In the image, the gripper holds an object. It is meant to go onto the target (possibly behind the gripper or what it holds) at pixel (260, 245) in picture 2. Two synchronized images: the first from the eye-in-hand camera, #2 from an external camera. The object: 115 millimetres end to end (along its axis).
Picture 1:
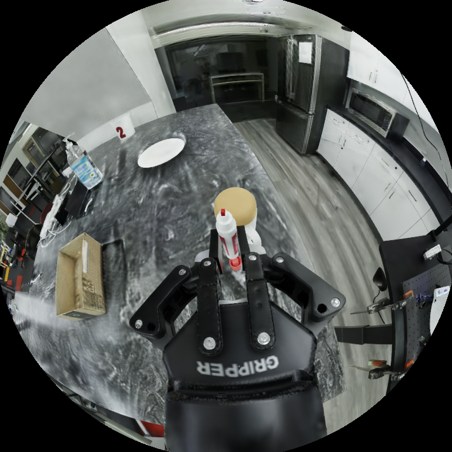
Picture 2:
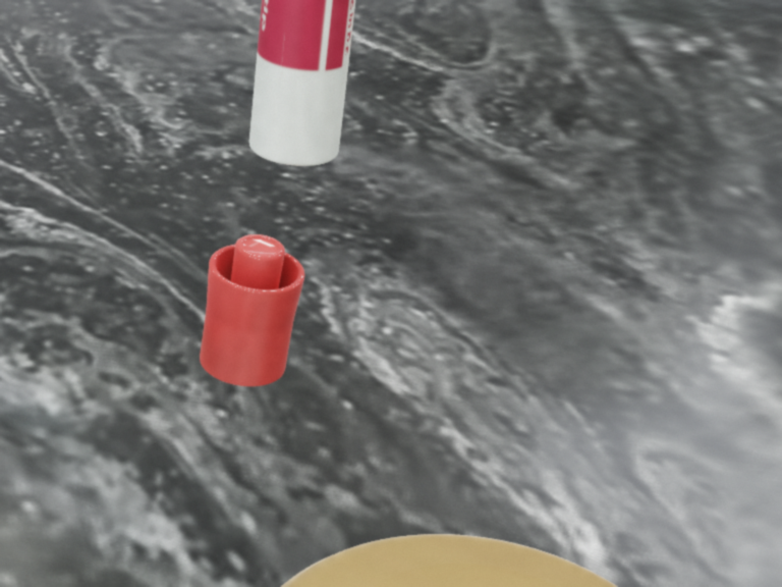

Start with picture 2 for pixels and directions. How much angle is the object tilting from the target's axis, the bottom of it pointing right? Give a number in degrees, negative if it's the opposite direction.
+3.1

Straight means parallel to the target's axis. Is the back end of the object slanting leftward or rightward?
It slants leftward.

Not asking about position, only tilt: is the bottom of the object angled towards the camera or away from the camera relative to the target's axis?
Towards

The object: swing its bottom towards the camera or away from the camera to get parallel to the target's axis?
Away

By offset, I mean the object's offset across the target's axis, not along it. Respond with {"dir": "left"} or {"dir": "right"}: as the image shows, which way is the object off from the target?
{"dir": "right"}

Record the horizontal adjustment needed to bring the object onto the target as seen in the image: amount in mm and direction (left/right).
3 mm left

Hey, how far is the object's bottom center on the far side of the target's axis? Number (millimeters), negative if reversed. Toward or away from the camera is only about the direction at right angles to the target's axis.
-1

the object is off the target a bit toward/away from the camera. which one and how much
toward, 1 mm
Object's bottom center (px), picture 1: (232, 253)
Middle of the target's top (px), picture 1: (235, 260)
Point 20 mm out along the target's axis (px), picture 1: (234, 255)
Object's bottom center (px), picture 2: (293, 150)
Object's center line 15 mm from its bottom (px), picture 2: (301, 75)
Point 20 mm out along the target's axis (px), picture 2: (274, 154)
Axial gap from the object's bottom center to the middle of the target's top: 22 mm
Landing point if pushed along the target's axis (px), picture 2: (277, 251)
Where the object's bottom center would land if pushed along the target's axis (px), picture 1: (233, 258)

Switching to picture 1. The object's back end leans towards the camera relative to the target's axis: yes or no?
Yes

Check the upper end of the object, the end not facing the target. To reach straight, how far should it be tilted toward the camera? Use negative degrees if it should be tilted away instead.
-6.4°
